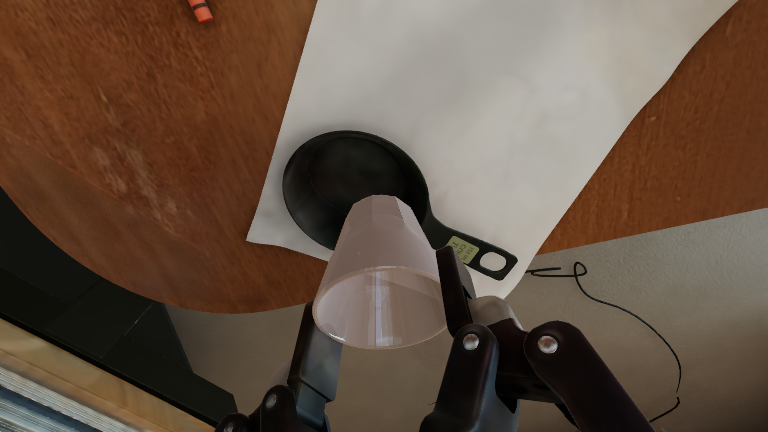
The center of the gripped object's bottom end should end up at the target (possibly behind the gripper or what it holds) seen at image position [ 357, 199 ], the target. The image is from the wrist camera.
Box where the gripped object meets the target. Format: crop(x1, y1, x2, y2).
crop(240, 40, 550, 350)
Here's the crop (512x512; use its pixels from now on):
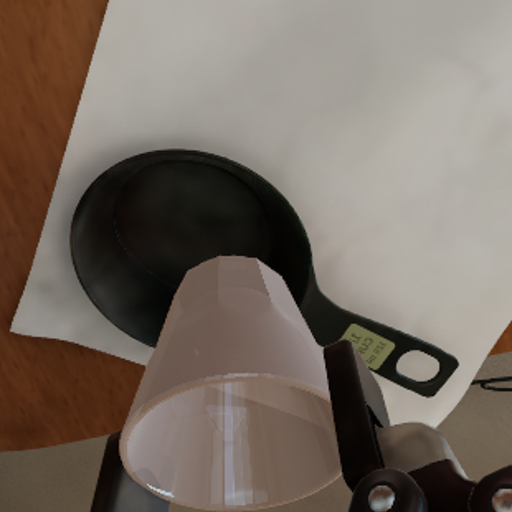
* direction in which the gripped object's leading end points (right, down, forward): [-0.05, -0.66, 0.75]
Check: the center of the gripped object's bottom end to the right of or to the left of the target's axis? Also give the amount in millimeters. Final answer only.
right, 13.3 mm
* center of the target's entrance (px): (193, 263)
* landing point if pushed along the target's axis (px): (229, 259)
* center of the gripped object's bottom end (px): (230, 296)
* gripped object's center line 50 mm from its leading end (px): (239, 428)
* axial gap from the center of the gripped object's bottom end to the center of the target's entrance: 30.7 mm
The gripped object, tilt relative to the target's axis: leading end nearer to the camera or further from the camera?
nearer
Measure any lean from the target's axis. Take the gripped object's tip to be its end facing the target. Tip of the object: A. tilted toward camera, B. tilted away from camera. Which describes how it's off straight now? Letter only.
A
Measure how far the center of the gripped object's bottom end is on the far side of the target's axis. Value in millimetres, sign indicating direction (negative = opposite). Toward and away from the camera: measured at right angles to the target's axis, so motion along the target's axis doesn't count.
-2.1
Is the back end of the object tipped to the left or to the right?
right
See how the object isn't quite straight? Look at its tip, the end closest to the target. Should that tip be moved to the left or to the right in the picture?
Right
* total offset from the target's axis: 13.4 mm
